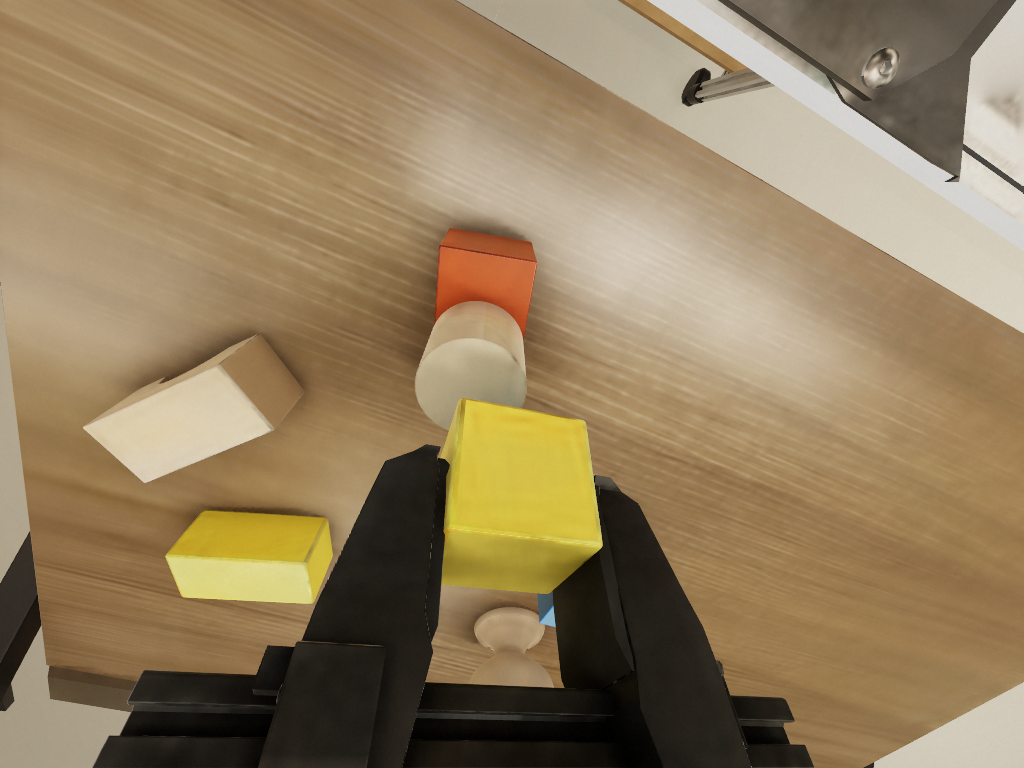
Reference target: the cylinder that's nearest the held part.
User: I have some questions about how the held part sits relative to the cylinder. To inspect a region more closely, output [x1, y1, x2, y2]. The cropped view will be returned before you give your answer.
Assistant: [270, 280, 640, 650]
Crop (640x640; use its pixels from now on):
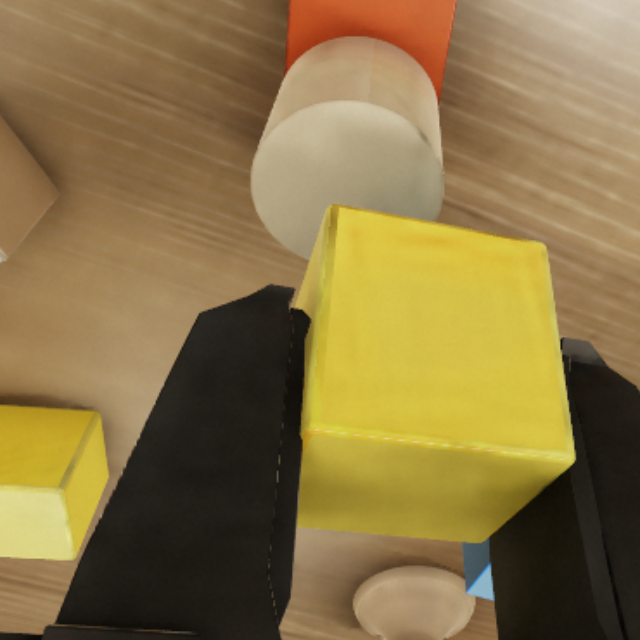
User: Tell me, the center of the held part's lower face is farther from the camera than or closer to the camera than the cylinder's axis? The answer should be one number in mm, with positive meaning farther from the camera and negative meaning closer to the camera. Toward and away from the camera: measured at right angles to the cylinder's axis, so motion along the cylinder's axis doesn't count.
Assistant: 6.3
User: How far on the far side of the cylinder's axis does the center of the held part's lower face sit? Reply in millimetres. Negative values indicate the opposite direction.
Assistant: 6.3
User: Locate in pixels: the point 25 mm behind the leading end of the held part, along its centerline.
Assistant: (409, 460)
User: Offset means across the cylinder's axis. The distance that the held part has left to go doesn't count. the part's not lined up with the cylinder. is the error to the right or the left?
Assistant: to the right
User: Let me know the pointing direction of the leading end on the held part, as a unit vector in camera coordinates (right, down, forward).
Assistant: [0.00, -0.74, 0.68]
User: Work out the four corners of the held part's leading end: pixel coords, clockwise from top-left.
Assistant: (328, 198), (549, 240), (473, 349), (289, 321)
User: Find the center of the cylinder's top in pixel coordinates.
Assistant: (348, 190)
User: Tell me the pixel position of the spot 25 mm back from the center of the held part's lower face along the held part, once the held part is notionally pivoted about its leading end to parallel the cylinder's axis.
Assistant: (412, 421)
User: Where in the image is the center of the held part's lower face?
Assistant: (410, 283)
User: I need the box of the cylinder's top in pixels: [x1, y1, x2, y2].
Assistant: [250, 101, 444, 269]
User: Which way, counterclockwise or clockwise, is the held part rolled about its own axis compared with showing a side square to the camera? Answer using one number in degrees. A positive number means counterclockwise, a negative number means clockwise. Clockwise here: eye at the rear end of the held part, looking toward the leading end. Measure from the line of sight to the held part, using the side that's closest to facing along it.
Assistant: -16
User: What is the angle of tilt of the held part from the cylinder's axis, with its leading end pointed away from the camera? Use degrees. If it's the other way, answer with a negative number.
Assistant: -18
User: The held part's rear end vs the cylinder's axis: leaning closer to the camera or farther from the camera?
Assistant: Farther
